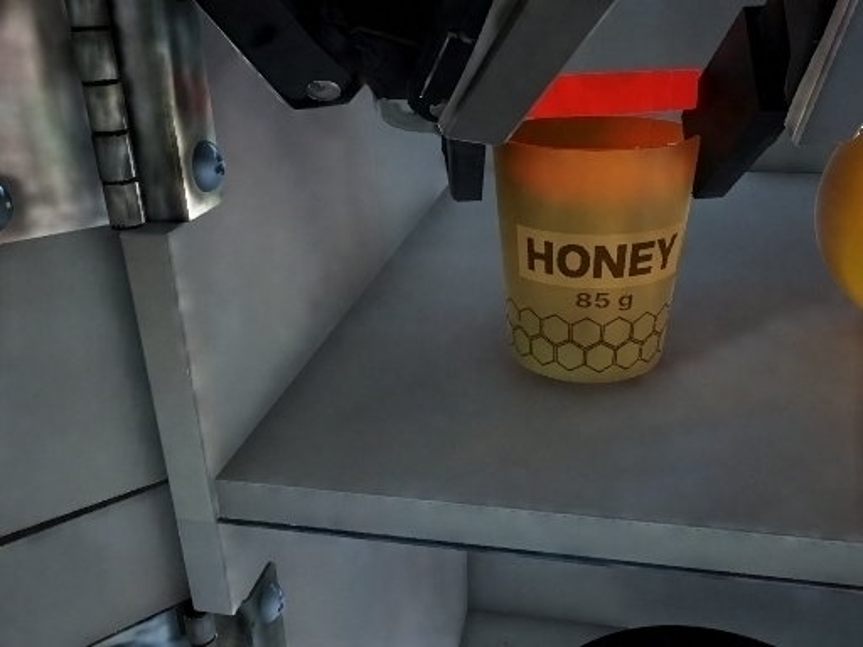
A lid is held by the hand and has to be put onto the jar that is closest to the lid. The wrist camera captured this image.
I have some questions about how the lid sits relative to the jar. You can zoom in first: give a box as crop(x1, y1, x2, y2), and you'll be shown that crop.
crop(420, 0, 800, 380)
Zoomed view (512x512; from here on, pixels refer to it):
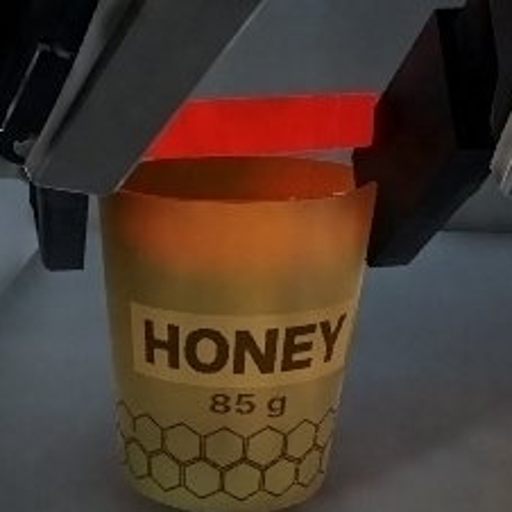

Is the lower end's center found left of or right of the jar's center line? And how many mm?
left, 3.6 mm

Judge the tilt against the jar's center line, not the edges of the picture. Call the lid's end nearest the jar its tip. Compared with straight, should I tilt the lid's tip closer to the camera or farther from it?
Farther from the camera.

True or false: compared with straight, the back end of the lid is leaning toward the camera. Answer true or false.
false

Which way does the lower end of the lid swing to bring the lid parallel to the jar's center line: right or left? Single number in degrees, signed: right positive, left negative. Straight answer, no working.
-1.9

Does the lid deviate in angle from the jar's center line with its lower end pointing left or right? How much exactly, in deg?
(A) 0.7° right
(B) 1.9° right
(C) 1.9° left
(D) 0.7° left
B

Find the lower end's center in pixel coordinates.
x=214, y=150

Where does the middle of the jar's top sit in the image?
x=235, y=175

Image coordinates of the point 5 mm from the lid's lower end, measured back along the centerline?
x=214, y=118

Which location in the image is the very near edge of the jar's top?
x=235, y=202

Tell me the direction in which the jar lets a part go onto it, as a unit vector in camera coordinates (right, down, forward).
[0.03, 0.92, 0.40]

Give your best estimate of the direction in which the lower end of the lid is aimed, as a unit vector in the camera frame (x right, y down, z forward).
[0.04, 0.96, 0.29]

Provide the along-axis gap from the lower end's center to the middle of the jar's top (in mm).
3.5 mm

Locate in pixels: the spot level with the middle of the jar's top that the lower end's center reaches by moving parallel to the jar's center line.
x=213, y=172

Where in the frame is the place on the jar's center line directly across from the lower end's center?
x=236, y=152

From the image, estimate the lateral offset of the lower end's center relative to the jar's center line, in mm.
4.4 mm
